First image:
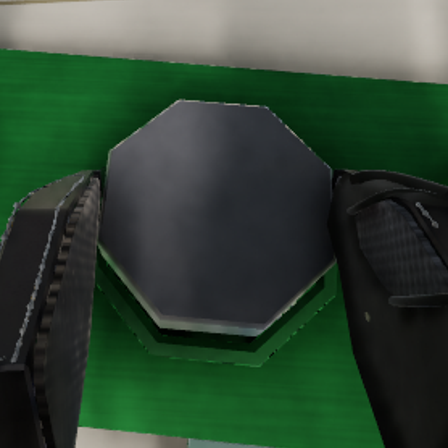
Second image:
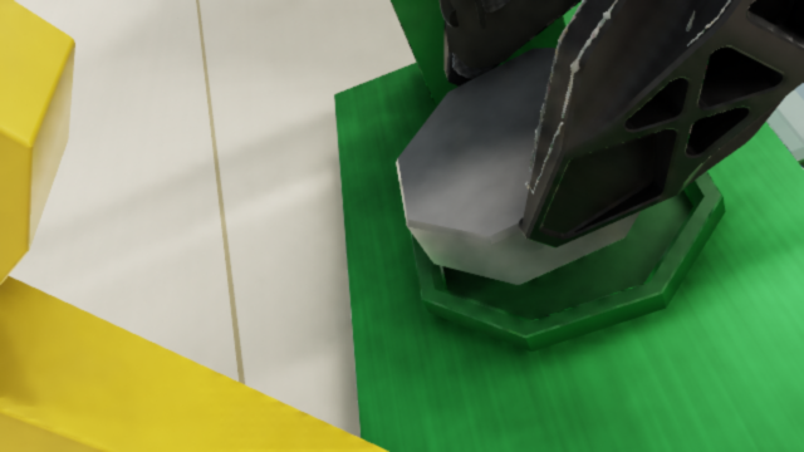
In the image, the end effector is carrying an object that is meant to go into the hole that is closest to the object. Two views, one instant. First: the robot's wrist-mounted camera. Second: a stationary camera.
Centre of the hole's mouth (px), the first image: (212, 230)
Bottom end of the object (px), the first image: (212, 221)
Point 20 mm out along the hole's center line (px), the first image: (220, 212)
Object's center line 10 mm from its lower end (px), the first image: (217, 205)
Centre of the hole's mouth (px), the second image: (552, 207)
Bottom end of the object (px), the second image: (540, 181)
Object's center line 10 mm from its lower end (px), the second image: (518, 141)
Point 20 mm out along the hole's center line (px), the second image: (523, 123)
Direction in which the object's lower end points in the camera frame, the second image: [0.47, 0.65, 0.60]
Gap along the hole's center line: 7 mm
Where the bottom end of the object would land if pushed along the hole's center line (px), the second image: (550, 210)
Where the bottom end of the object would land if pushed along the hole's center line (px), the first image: (210, 227)
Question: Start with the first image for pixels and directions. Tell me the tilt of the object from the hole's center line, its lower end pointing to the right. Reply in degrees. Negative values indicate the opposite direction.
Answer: -1.3
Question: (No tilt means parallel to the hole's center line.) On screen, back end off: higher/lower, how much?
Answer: Higher, 7.0°
